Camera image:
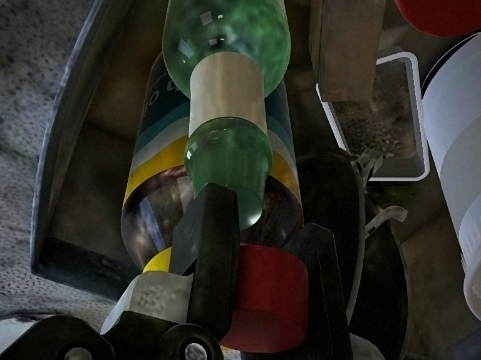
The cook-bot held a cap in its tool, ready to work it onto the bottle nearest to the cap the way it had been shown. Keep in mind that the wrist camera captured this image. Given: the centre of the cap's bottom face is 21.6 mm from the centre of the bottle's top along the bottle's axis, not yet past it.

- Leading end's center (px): (257, 271)
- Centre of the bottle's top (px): (229, 209)
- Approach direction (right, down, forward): [-0.02, -0.68, 0.73]
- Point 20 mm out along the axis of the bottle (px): (229, 272)
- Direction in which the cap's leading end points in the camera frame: [0.11, -0.78, 0.61]
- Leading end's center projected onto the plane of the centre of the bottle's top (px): (253, 203)
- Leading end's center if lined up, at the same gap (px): (229, 277)
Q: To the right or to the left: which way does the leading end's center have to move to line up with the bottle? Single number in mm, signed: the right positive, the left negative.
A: -6
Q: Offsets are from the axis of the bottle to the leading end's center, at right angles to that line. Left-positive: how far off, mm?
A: -6 mm
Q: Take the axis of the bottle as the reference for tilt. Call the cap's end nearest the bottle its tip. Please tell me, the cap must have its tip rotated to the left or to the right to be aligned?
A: To the left.
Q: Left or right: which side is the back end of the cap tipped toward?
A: Left
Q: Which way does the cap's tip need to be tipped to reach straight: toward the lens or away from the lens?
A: Away from the lens, by 8°.
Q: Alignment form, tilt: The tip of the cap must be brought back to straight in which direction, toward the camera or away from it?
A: The tip must be brought back 8° away from the camera.
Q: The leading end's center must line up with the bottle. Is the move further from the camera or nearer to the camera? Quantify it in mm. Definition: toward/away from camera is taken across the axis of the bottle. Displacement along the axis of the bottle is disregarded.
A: 2 mm further
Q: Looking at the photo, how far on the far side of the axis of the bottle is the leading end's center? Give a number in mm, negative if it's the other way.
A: -2
